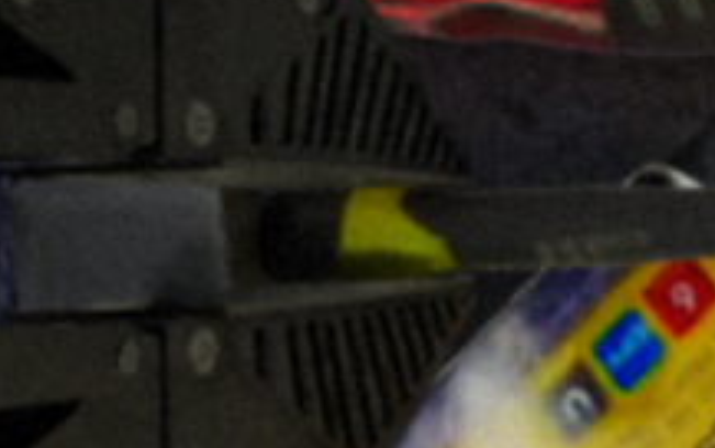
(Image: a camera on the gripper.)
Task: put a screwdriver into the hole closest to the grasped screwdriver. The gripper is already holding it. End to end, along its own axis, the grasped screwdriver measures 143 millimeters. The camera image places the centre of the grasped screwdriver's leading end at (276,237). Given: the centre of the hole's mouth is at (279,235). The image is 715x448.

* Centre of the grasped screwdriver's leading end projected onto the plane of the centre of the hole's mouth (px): (272,237)
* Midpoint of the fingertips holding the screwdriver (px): (385,234)
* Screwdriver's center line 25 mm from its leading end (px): (442,232)

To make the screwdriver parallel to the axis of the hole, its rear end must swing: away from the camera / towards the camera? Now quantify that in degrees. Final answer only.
0.2° away

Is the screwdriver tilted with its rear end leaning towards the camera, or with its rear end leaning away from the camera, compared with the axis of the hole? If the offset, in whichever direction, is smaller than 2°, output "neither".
neither
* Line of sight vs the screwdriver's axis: 66.7°

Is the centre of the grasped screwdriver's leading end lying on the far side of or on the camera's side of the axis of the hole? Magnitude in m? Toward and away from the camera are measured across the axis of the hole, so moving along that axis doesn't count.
0.0027 m to the camera's side

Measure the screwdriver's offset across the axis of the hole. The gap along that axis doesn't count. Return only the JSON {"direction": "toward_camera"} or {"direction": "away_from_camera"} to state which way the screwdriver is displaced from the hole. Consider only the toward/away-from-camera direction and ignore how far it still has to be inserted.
{"direction": "toward_camera"}
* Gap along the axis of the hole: 0.0006 m
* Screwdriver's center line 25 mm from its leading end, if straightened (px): (442,230)
